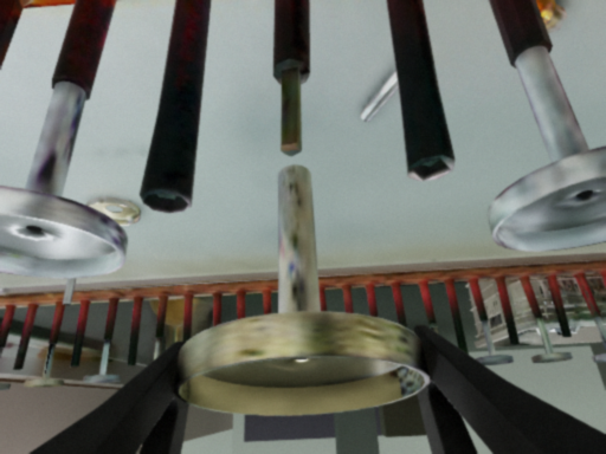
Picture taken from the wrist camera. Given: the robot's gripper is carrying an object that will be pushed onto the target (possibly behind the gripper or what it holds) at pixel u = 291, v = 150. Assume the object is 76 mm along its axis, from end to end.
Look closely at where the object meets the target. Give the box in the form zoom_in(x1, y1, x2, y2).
zoom_in(200, 120, 360, 280)
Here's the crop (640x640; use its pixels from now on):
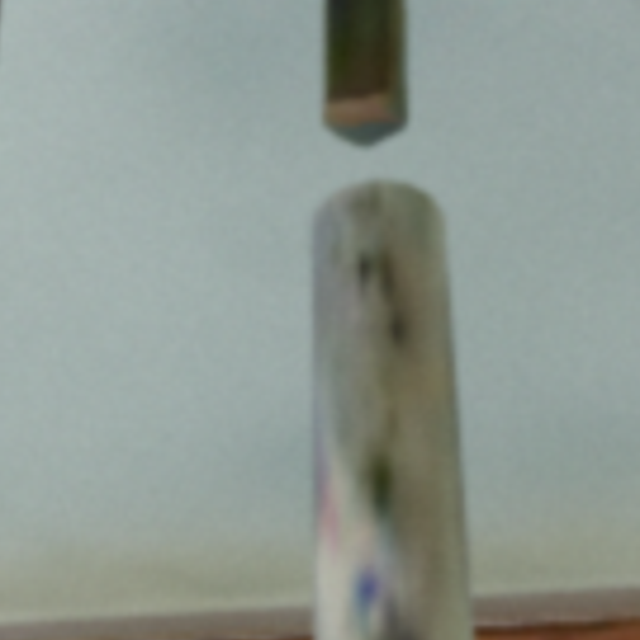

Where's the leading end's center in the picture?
(378, 226)

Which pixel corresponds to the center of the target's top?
(365, 124)

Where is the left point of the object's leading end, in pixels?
(312, 229)

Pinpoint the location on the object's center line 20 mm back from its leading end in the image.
(385, 399)

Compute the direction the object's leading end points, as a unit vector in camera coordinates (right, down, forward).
[-0.04, -0.82, 0.57]

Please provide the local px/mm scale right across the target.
10.4

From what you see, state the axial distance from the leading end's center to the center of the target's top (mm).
11.9

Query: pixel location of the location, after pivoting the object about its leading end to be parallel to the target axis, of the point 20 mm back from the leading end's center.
(386, 420)

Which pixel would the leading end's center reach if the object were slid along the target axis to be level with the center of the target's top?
(374, 121)

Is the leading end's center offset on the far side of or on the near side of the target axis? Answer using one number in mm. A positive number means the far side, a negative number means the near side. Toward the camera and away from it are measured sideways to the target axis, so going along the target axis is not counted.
-0.3

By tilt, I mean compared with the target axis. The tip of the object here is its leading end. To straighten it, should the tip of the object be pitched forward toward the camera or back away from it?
The tip should be pitched forward toward the camera.

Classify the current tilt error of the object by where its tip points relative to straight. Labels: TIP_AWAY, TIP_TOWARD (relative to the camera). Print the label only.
TIP_AWAY

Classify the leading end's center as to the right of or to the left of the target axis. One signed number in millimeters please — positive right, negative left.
0.8

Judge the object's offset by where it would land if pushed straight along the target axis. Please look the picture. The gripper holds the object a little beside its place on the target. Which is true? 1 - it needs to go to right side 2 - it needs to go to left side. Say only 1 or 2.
2

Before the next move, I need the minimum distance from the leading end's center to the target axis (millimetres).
0.9
